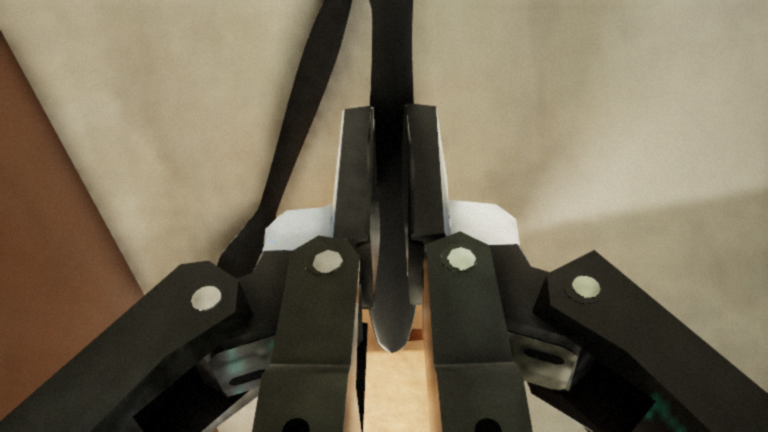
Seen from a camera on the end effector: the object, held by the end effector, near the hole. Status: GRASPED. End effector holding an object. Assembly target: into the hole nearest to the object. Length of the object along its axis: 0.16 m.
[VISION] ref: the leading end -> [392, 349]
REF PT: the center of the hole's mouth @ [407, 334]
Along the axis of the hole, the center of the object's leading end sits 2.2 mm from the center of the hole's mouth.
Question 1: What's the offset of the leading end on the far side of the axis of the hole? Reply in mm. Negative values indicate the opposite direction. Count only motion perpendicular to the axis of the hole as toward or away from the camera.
-8

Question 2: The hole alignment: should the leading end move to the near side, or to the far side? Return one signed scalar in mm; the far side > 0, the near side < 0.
8

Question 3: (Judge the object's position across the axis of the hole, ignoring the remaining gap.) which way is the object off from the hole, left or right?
left

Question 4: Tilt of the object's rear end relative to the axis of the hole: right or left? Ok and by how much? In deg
1° right

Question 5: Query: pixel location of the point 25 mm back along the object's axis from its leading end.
[391, 278]

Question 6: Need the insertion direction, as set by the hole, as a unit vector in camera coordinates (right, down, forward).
[0.04, 0.84, 0.55]

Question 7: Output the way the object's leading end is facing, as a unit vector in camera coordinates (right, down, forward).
[0.02, 0.84, 0.55]

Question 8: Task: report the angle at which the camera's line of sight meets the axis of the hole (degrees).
46

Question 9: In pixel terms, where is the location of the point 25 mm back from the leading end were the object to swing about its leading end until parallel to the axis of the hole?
[389, 278]

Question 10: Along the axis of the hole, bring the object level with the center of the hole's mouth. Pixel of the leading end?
[392, 355]
